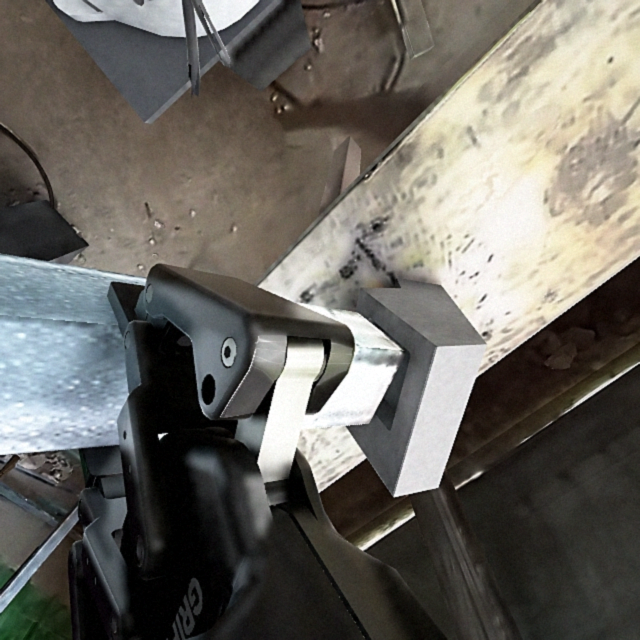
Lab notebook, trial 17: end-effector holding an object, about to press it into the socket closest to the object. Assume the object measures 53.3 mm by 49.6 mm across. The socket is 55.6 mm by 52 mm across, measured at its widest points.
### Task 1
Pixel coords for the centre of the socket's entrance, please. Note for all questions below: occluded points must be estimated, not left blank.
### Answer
(379, 372)
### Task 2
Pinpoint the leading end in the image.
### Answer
(361, 366)
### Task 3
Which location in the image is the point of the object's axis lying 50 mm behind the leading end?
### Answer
(299, 363)
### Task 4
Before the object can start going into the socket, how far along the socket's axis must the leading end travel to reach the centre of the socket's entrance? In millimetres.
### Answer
13.4 mm
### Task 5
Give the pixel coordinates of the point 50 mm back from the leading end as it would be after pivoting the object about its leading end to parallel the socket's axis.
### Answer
(286, 371)
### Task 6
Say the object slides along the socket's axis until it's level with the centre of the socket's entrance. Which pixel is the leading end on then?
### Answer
(379, 365)
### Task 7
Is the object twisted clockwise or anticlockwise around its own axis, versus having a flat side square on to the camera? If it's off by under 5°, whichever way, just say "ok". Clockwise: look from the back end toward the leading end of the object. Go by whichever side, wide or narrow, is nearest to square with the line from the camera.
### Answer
clockwise
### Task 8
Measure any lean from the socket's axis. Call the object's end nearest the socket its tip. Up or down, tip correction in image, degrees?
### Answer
Up 4°
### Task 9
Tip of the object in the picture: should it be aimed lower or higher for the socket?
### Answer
higher
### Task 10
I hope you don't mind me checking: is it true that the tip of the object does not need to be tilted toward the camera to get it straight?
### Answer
No
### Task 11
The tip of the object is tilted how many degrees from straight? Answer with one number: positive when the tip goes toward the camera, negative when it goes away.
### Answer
-18°
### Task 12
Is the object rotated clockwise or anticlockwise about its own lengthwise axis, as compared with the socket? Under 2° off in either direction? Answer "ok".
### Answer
clockwise
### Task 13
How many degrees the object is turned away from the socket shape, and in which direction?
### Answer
4° clockwise
